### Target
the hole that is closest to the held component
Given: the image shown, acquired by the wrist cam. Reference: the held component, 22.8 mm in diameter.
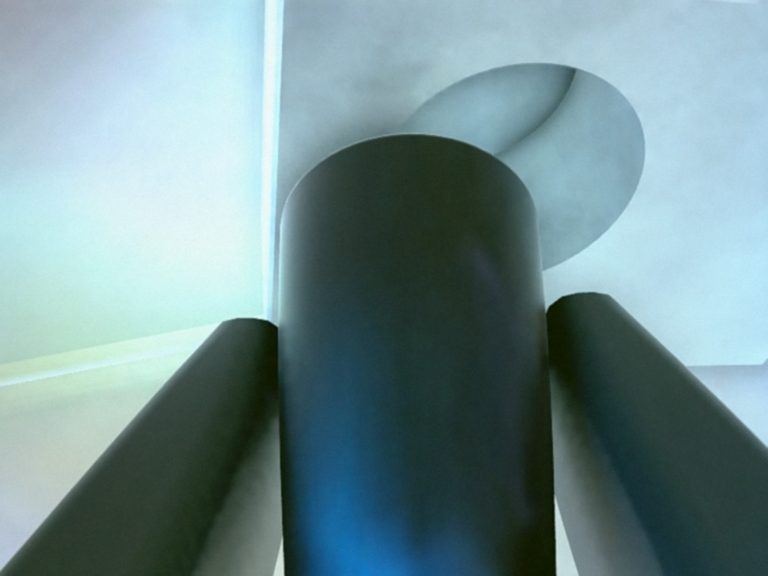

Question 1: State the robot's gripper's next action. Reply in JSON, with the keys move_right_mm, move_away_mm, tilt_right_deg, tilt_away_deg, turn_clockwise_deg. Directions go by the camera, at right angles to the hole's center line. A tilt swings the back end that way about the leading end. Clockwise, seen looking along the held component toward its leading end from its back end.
{"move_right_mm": 10.1, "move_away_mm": 4.7, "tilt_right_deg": 7, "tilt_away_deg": 0, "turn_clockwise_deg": 0}
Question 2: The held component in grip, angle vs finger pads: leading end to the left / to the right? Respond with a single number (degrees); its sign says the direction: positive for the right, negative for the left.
-1
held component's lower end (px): (408, 231)
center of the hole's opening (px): (507, 186)
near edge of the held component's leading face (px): (372, 133)
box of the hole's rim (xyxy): [371, 63, 644, 282]
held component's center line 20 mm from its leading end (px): (414, 423)
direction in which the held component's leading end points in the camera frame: [0.00, -0.75, 0.66]
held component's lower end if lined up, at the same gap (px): (525, 235)
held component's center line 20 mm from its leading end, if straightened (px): (448, 416)
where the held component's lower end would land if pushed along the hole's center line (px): (397, 181)
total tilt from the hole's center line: 7 degrees
